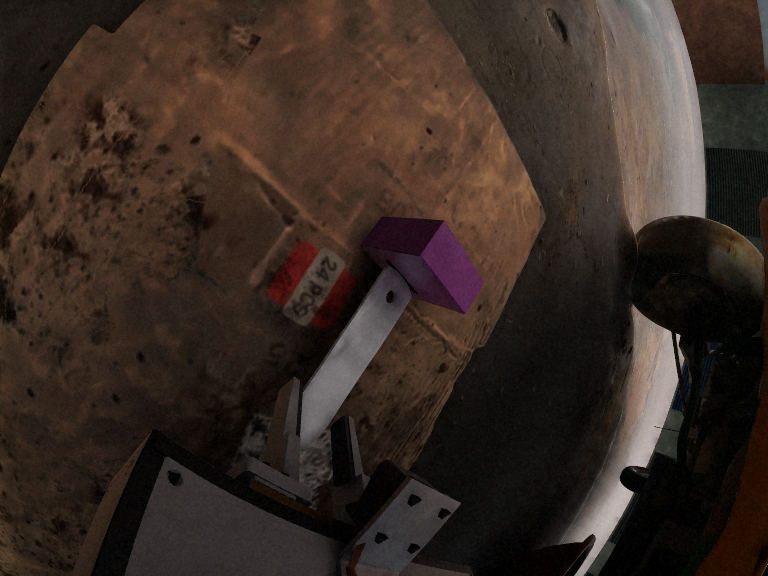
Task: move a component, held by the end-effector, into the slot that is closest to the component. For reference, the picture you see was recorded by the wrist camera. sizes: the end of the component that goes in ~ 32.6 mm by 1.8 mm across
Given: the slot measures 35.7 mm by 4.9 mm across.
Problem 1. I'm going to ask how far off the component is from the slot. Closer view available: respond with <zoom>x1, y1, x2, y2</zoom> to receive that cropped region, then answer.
<zoom>220, 180, 490, 450</zoom>
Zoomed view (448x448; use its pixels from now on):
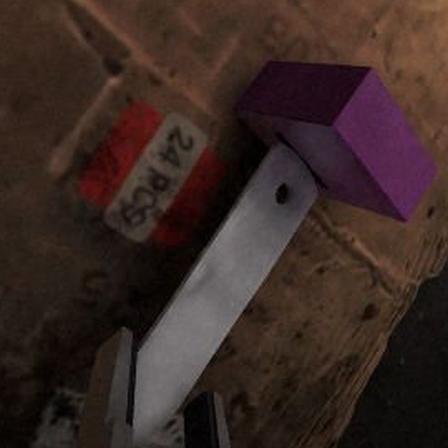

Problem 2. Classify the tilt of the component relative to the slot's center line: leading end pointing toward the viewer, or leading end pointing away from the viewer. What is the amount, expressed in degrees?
away, 5 deg

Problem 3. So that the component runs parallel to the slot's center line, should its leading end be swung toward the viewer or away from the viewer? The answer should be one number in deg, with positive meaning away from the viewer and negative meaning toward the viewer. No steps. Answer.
-5

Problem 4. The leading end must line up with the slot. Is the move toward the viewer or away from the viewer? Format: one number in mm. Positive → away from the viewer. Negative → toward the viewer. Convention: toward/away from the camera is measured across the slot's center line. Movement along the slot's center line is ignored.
2

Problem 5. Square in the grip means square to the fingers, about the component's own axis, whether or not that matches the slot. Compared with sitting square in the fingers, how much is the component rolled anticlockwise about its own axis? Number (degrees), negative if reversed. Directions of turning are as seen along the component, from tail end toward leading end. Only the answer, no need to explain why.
-19

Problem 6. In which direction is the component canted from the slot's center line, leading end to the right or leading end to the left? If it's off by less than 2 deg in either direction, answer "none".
none

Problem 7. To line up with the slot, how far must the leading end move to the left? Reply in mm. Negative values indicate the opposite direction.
0

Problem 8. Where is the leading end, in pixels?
(303, 163)

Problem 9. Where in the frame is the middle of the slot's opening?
(302, 162)

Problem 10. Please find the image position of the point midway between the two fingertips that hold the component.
(161, 375)

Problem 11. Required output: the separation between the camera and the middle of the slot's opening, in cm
21.6 cm

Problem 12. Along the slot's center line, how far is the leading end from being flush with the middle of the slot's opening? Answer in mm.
1 mm

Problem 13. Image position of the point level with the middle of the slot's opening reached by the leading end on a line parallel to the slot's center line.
(304, 160)
